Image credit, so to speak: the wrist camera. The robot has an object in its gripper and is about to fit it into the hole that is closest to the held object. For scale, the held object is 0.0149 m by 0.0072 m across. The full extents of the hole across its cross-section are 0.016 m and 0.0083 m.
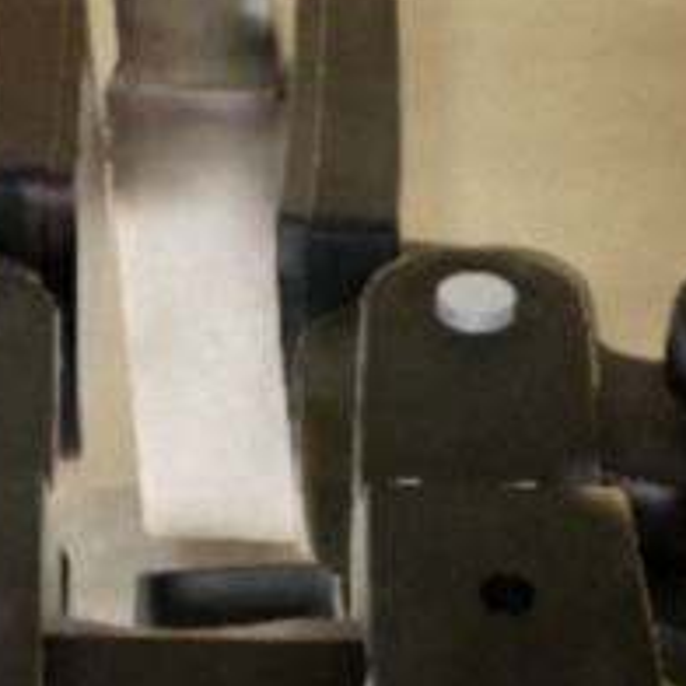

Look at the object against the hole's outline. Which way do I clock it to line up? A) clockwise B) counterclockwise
B
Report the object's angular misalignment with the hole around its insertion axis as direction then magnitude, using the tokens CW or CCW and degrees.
CW 8
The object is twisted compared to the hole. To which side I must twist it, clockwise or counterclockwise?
Counterclockwise
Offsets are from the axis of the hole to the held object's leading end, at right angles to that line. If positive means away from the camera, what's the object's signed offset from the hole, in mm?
+6.2 mm
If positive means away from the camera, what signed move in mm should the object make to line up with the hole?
-6.2 mm
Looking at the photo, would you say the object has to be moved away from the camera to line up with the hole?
No
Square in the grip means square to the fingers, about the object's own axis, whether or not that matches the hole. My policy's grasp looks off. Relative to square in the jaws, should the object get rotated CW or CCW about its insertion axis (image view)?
CCW
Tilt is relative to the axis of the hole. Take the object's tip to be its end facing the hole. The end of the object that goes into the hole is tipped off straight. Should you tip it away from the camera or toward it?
away
